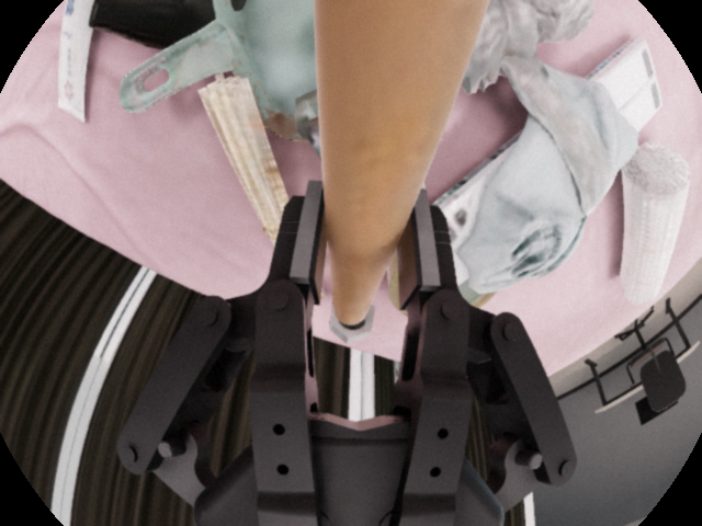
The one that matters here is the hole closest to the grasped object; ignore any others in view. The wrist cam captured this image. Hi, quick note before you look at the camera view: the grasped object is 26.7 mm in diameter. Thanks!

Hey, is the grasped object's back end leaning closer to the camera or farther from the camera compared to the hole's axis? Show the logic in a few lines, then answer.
Leading end at [350, 309]
50 mm back along its center line: [353, 291]
If it were straight, that would be at [355, 287]
The difference has a component of 4.3 px closer to the camera
At about 1.49 px/mm, that's 4.3 / 1.49 = 2.9 mm
Its back end leans asin(2.9 / 50) = 3° that way, so its leading end points farther from the camera
Final answer: closer
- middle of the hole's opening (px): [352, 314]
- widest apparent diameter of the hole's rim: 31 px
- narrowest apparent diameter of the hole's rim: 29 px
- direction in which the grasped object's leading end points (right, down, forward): [-0.04, 0.39, 0.92]

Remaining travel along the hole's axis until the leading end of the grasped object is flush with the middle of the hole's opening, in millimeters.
Can't tell exactly at this size: roughly 5 to 30 mm. A closer look would settle it.
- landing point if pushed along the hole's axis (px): [348, 316]
